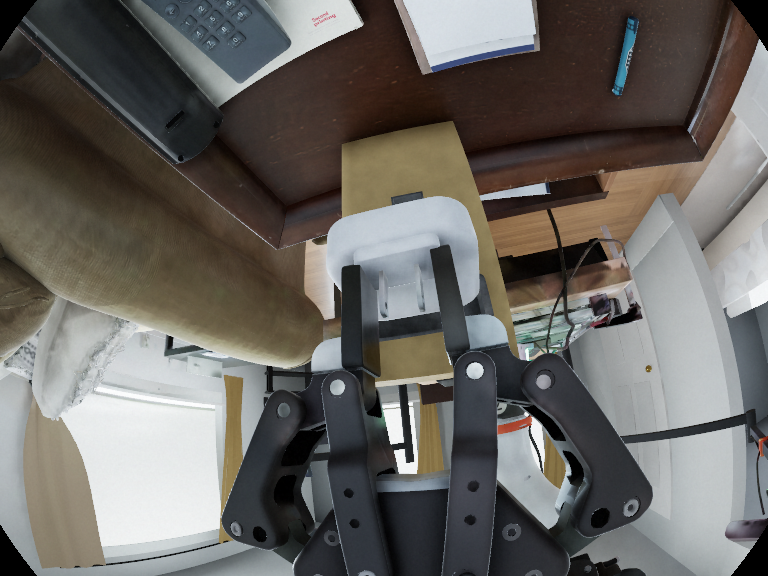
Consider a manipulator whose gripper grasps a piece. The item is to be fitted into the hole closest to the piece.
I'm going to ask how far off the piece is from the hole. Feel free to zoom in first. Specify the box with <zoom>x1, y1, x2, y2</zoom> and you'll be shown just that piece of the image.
<zoom>300, 140, 520, 360</zoom>
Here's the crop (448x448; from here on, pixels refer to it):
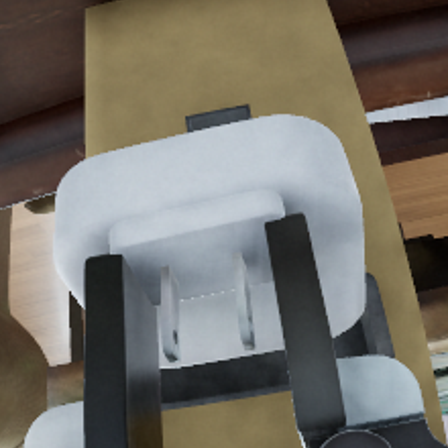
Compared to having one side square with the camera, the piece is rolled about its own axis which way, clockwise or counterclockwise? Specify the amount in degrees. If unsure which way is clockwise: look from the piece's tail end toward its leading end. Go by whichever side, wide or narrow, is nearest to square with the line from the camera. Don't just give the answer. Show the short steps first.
Across its leading end, its midline runs from (158, 335) to (327, 306)
Square to the camera, that would run from (161, 352) to (322, 290)
So it's rolled about 13° clockwise
Final answer: Clockwise, 13°
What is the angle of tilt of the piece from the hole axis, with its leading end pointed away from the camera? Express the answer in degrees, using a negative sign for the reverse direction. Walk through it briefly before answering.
Leading end at (241, 321)
50 mm back along its center line: (196, 203)
If it were straight, that would be at (207, 228)
The difference has a component of 27.7 px farther from the camera
At about 4.64 px/mm, that's 27.7 / 4.64 = 6.0 mm
Its tail end leans asin(6.0 / 50) = 7° that way, so its leading end points closer to the camera
Final answer: -7
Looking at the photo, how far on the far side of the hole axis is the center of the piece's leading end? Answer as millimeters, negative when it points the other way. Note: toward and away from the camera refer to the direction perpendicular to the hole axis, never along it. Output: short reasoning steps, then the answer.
Leading end at (241, 321), hole at (251, 343)
Gap along the axis ≈ 10.8 mm
Pushed straight in, it lands at (246, 334)
Its miss has a component of 9.2 px farther from the camera
Scale that way ≈ 3.52 px/mm
Offset = 9.2 / 3.52 = 2.6 mm
Final answer: 2.6
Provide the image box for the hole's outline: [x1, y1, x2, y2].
[130, 278, 380, 407]
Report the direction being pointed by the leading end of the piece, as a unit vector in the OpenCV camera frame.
[0.26, 0.46, 0.85]
